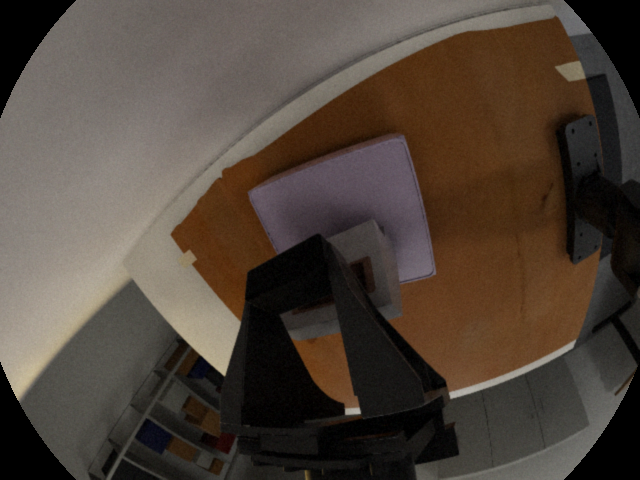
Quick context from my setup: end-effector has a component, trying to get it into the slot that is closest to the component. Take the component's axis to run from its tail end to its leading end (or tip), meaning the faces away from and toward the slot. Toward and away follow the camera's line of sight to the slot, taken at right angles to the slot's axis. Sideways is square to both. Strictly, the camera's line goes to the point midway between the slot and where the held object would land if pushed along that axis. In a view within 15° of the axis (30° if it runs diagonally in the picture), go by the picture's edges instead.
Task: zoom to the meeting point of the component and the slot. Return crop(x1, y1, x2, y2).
crop(210, 230, 400, 420)
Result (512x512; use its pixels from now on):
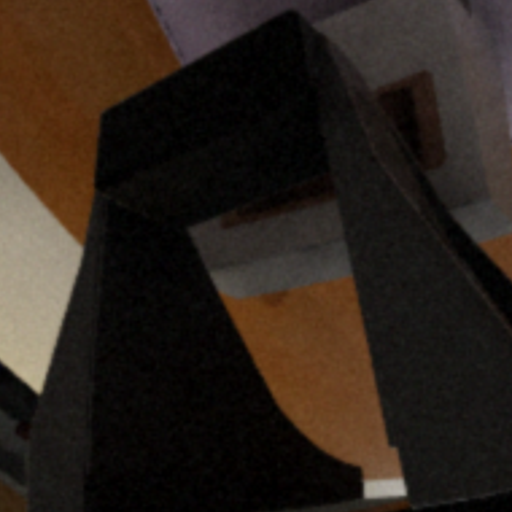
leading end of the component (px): [266, 158]
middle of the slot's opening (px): [321, 154]
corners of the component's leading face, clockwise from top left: [177, 159], [362, 72], [380, 153], [177, 234]
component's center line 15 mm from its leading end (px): [221, 127]
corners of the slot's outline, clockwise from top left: [238, 145], [411, 83], [423, 162], [236, 218]
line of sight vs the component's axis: 44°
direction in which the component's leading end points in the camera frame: [0.55, 0.53, 0.65]
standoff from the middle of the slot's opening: 25.9 mm
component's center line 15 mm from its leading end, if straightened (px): [222, 127]
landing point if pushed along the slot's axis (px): [328, 200]
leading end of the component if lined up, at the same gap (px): [261, 107]
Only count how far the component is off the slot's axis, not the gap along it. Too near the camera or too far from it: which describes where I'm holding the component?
Too near the camera.
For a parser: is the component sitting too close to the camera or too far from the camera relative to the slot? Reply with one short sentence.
It is too close to the camera.
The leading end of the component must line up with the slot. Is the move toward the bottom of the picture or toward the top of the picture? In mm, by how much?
up, 8.1 mm
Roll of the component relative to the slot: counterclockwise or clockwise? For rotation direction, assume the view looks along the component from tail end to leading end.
counterclockwise
